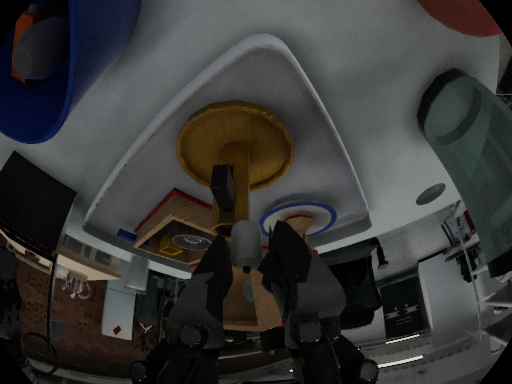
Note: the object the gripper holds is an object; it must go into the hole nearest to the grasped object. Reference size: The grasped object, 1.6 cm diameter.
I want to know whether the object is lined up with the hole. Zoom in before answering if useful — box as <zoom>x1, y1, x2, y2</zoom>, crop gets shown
<zoom>200, 160, 320, 280</zoom>
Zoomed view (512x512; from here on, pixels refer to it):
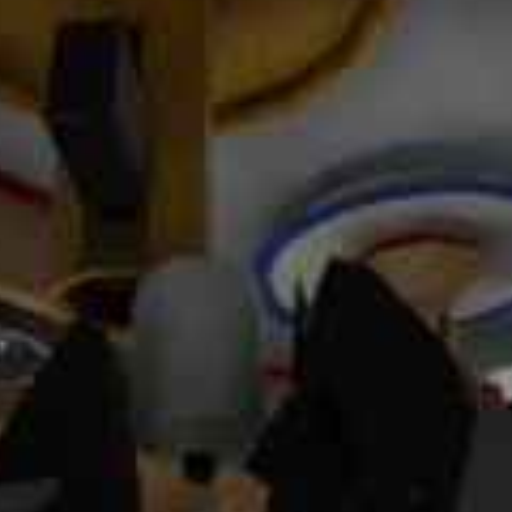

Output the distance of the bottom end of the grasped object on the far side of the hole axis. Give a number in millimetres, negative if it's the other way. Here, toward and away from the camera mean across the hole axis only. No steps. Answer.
-11.4

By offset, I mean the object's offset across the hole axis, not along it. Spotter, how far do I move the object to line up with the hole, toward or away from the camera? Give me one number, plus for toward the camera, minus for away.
-11.4 mm

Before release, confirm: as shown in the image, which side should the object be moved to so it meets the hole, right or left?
Left

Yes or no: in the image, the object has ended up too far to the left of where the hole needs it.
No

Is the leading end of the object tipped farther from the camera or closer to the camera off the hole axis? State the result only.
farther

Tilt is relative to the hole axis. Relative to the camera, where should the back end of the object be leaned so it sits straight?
Away from the camera

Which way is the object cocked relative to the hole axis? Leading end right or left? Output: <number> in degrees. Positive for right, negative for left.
+1

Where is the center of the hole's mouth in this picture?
[129, 306]

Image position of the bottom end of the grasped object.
[200, 284]

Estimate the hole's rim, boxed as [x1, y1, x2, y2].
[62, 277, 195, 332]

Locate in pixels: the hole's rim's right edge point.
[196, 308]

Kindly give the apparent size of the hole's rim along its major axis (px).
134 px

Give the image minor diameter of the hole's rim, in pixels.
55 px

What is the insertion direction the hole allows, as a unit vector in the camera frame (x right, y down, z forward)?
[-0.02, -0.81, 0.59]

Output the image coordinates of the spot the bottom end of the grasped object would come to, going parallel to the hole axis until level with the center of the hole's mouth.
[200, 273]

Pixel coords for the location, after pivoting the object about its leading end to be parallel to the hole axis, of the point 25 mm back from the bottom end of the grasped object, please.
[200, 469]
